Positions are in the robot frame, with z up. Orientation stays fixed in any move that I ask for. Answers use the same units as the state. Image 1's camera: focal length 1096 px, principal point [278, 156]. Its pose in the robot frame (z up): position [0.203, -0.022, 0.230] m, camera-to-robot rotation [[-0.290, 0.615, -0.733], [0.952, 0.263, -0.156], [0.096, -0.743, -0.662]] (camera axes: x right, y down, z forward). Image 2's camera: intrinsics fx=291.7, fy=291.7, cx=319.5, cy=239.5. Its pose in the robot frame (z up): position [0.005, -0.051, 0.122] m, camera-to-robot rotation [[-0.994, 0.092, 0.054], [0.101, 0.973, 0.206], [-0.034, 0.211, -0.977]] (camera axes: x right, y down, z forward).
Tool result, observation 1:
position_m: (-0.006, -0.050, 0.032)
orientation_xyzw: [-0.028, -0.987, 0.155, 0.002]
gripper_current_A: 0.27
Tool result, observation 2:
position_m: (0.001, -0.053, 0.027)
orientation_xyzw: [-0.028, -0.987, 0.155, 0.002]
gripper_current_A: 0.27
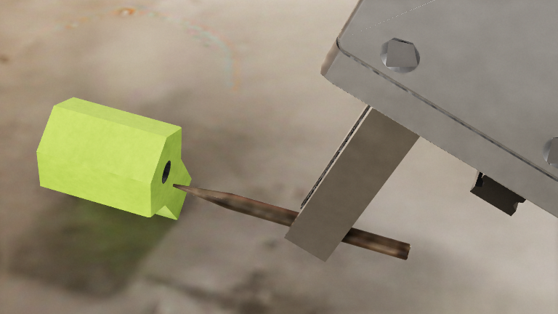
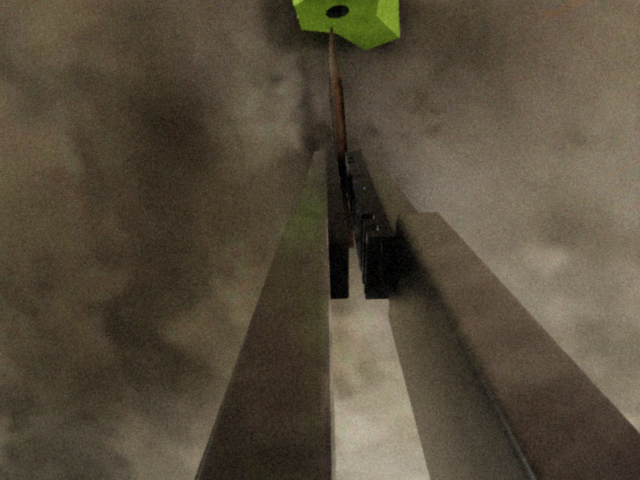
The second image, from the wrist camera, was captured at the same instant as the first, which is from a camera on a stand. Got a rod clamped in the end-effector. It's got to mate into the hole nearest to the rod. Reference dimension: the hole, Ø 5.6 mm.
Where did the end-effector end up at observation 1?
(-0.006, -0.050, 0.032)

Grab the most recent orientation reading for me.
[-0.028, -0.987, 0.155, 0.002]
